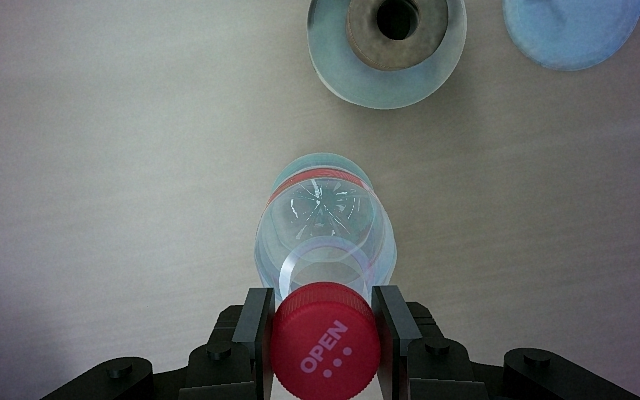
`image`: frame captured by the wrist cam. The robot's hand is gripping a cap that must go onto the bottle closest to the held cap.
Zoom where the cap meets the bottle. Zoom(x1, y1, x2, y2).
zoom(240, 170, 470, 400)
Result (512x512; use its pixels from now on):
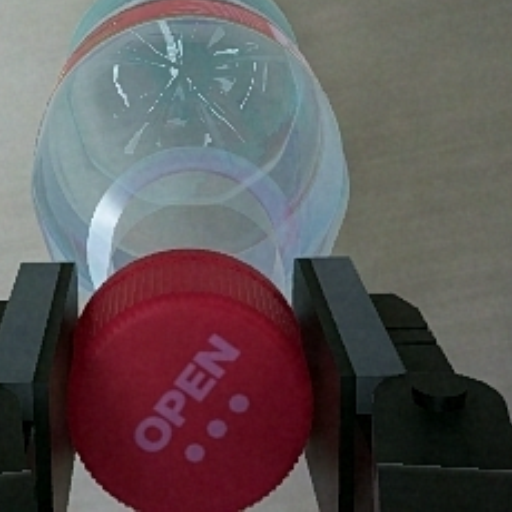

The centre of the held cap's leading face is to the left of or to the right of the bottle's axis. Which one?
left

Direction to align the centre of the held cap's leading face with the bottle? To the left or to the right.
right

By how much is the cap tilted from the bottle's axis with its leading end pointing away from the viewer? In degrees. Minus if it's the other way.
+1

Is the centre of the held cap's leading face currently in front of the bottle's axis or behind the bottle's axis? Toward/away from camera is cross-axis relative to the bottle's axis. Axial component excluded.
behind

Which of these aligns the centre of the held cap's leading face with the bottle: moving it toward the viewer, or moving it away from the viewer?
toward
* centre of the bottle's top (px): (193, 251)
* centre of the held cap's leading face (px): (187, 358)
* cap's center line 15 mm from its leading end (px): (190, 414)
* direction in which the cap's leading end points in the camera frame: [-0.02, -0.18, 0.98]
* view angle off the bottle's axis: 20 degrees
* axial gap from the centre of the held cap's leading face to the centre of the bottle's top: 32 mm
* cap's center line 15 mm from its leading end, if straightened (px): (189, 415)
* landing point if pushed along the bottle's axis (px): (184, 267)
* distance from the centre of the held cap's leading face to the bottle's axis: 3 mm
